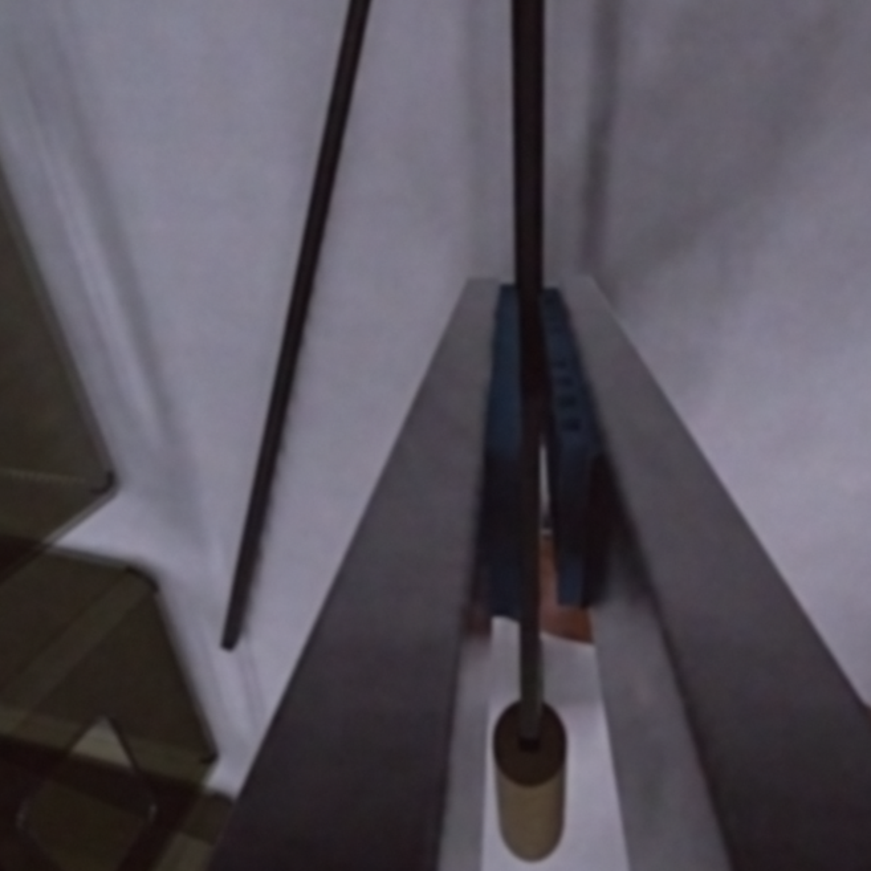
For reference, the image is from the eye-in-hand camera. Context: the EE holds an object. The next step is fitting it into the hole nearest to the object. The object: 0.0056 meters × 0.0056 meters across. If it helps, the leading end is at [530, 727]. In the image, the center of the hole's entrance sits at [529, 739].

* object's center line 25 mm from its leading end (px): [530, 678]
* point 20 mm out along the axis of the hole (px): [528, 699]
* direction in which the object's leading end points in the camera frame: [0.01, 0.90, 0.44]
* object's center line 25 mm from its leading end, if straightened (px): [529, 676]
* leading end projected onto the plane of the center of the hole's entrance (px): [530, 731]
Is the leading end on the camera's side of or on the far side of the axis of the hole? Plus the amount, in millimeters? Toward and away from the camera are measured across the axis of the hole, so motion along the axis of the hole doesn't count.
2.1 mm to the far side
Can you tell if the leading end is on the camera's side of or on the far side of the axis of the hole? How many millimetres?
2.1 mm to the far side
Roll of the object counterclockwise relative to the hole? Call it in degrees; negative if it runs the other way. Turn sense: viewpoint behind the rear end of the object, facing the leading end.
-2
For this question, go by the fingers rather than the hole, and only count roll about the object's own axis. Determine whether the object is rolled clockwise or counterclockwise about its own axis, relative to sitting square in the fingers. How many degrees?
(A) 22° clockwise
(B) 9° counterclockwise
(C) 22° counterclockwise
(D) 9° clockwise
D
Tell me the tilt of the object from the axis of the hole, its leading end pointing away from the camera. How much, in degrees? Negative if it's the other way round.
1
